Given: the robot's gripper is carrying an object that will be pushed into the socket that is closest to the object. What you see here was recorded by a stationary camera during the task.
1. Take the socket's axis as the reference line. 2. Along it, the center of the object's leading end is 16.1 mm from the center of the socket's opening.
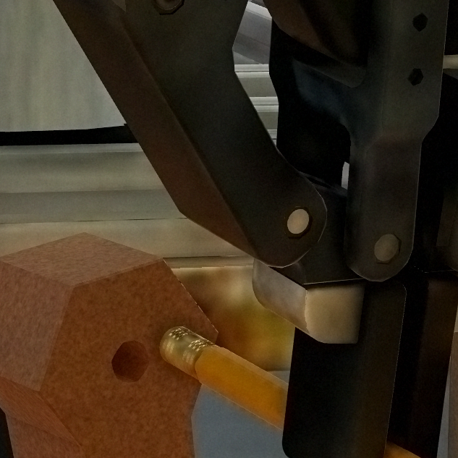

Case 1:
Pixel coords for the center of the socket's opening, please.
(130, 361)
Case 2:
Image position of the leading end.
(176, 343)
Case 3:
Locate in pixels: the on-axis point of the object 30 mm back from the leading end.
(260, 391)
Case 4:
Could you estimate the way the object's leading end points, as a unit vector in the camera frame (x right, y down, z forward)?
[-0.53, -0.29, 0.80]
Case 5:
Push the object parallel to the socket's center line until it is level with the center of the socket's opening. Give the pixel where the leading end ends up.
(130, 327)
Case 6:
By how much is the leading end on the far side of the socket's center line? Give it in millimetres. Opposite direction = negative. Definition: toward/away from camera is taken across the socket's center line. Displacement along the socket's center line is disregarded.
-2.8
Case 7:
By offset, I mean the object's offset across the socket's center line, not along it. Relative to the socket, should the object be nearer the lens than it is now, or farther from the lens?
Farther
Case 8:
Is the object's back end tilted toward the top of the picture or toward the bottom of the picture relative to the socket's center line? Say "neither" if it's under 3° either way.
down
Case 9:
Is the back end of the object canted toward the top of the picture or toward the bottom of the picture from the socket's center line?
down
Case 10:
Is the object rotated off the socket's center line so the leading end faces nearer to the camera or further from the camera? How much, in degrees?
further, 0.2°
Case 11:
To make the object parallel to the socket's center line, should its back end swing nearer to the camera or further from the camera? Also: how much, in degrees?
further, 0.2°
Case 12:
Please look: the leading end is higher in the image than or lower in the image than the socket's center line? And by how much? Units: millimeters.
higher, 6.3 mm
